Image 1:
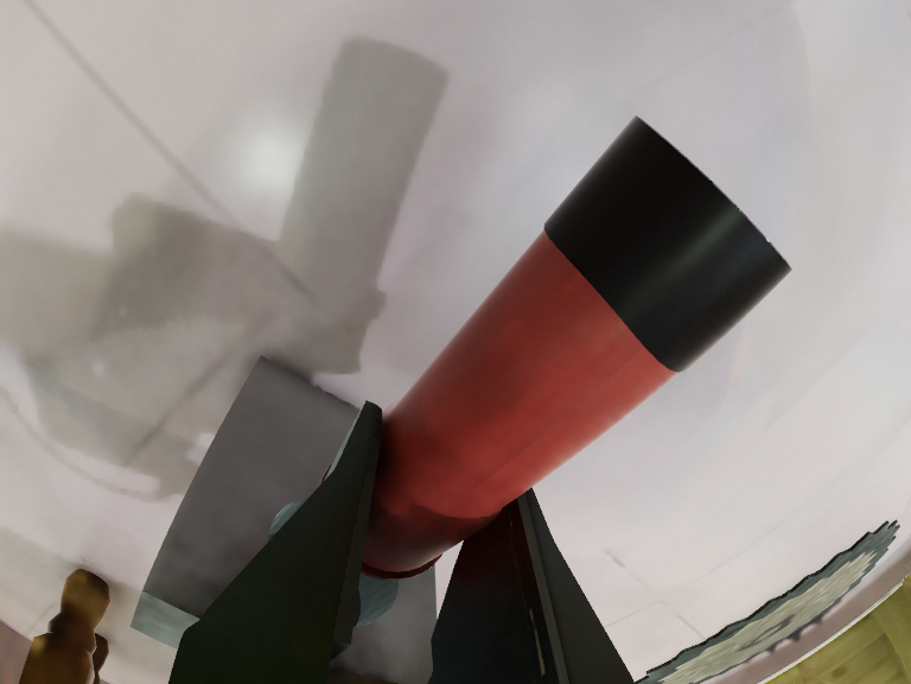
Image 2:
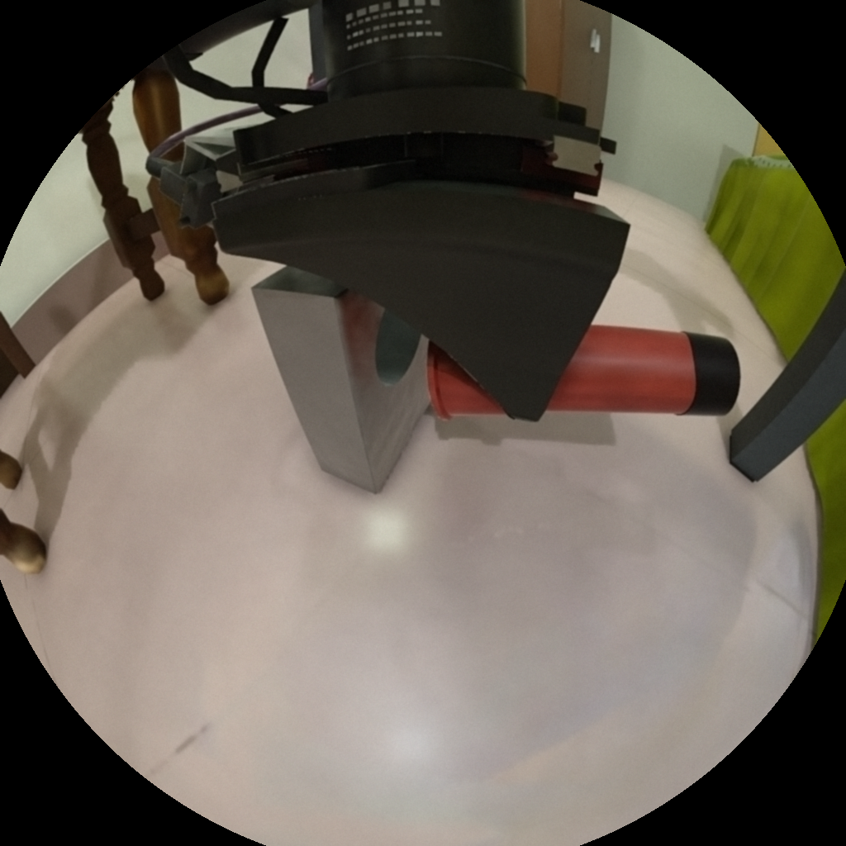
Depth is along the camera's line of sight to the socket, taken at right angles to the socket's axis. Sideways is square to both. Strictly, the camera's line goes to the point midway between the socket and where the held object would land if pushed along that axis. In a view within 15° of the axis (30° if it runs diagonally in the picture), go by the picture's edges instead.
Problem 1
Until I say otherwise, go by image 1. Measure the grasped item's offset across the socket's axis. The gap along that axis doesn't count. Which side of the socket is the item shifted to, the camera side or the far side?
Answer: The far side, 10.4 mm.
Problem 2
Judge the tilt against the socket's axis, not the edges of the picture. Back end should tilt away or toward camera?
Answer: away
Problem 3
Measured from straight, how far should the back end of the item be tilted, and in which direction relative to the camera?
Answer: 17°, away from the camera
